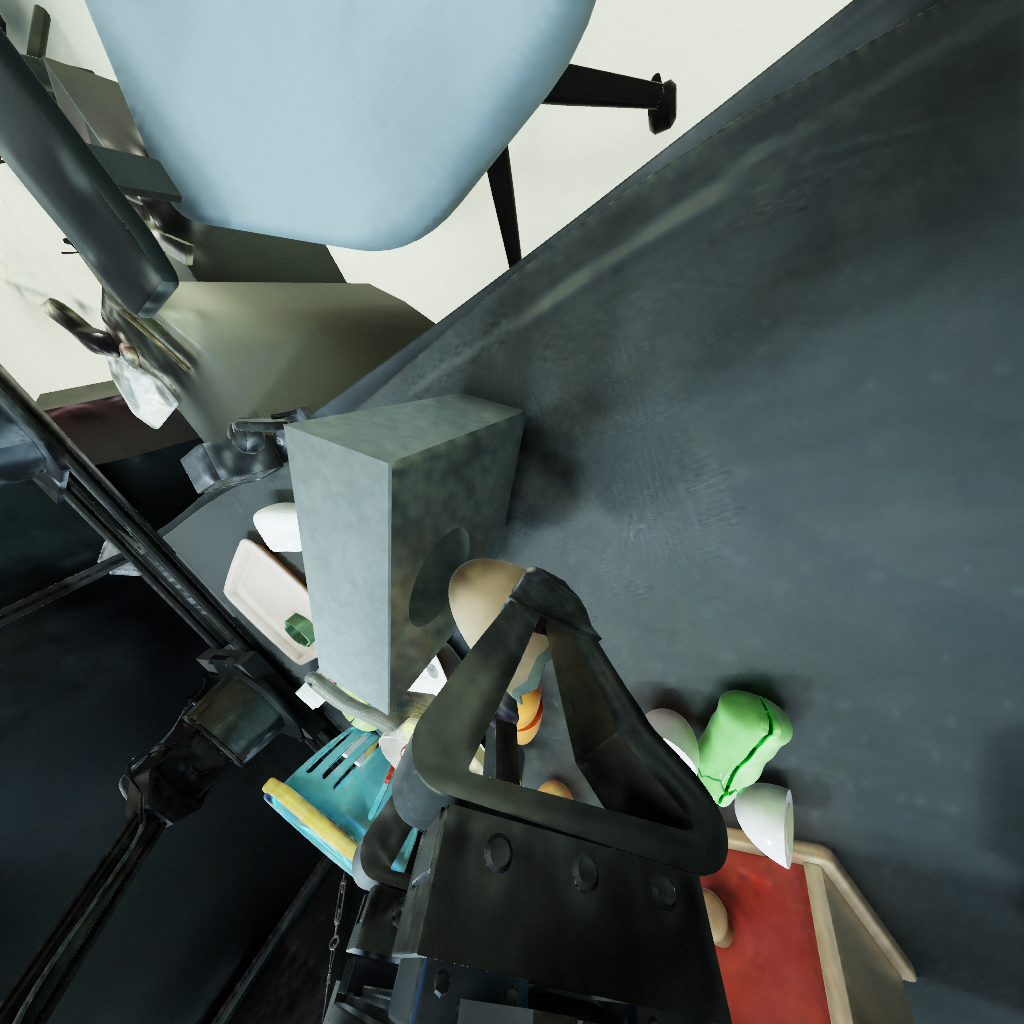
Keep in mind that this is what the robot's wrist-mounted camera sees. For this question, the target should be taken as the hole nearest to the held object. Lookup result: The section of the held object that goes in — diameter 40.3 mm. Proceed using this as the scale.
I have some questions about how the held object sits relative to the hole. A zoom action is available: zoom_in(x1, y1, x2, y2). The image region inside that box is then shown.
zoom_in(350, 470, 600, 720)
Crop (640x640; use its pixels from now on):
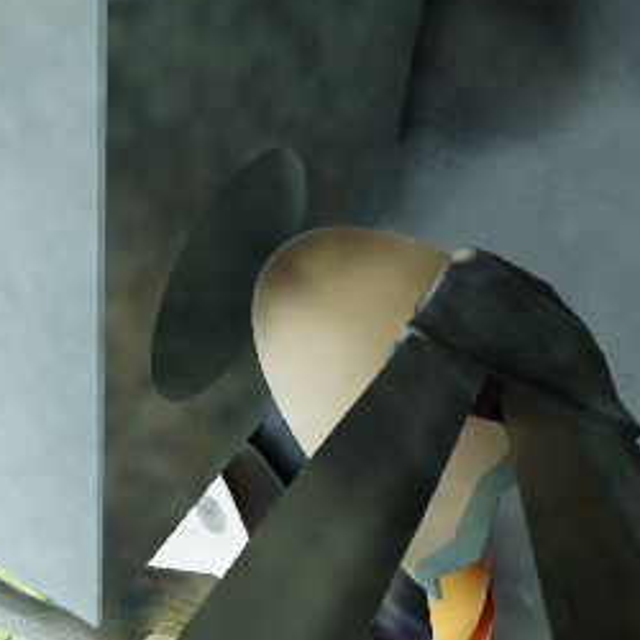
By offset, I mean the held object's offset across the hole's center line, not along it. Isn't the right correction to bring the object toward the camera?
Yes
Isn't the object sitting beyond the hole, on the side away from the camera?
Yes
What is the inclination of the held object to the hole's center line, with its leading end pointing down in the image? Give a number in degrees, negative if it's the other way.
-15
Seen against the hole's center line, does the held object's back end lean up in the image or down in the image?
Down
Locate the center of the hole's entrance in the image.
(237, 272)
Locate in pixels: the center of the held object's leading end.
(274, 257)
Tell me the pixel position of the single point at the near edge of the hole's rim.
(182, 250)
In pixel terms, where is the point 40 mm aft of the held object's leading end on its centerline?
(467, 420)
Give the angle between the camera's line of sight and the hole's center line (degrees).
68°
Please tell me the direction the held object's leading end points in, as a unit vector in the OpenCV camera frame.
[-0.77, -0.57, 0.28]
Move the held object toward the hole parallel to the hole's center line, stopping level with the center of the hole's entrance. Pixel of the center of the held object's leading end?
(262, 252)
